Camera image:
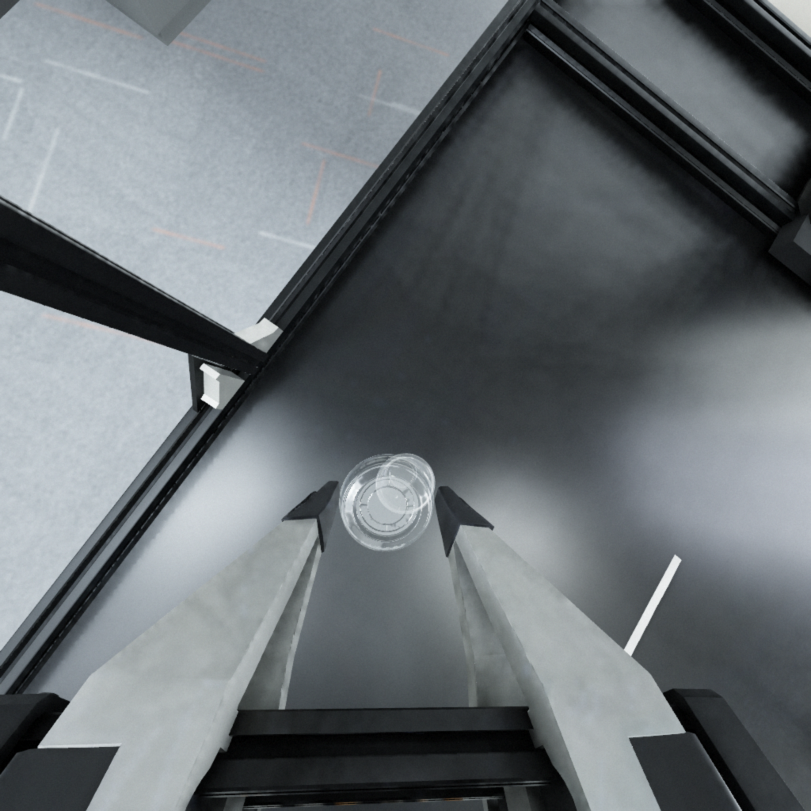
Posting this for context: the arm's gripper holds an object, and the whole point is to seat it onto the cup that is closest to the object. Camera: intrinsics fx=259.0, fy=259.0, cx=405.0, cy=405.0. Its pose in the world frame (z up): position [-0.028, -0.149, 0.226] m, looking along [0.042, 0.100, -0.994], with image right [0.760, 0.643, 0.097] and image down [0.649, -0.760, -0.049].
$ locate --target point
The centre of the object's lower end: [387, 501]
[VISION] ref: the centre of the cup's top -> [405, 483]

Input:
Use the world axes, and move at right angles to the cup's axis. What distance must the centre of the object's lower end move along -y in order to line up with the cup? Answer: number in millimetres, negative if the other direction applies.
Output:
-4.9
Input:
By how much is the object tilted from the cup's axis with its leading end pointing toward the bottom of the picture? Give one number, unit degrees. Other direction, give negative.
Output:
-7
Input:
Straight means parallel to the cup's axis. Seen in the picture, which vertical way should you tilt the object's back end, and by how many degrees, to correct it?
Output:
Up, 7°
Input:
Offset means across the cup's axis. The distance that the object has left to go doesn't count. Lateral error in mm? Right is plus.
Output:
-15.1 mm
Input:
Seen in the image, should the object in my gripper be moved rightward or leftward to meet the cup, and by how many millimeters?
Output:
Rightward, 15.1 mm
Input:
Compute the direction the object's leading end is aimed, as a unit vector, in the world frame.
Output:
[-0.06, 0.10, -0.99]
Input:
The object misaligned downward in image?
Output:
No
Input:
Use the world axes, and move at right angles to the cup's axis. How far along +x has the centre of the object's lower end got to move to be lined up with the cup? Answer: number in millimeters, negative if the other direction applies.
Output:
15.6
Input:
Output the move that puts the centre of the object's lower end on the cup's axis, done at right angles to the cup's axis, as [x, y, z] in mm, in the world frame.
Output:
[15.6, 4.9, 0.0]
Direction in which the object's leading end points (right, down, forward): [-0.07, -0.07, 0.99]
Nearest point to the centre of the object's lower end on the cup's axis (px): [417, 513]
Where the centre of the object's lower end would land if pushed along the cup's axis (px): [385, 475]
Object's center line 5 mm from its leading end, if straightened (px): [387, 504]
